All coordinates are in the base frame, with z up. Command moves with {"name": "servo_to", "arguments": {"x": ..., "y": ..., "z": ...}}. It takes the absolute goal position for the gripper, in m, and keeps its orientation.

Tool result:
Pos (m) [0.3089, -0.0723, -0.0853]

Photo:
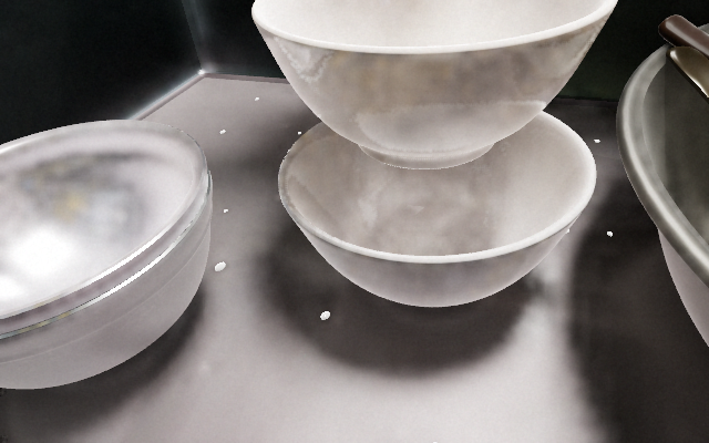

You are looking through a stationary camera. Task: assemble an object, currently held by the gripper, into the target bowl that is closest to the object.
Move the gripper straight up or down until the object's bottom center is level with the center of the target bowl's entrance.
{"name": "servo_to", "arguments": {"x": 0.3089, "y": -0.0723, "z": -0.0880}}
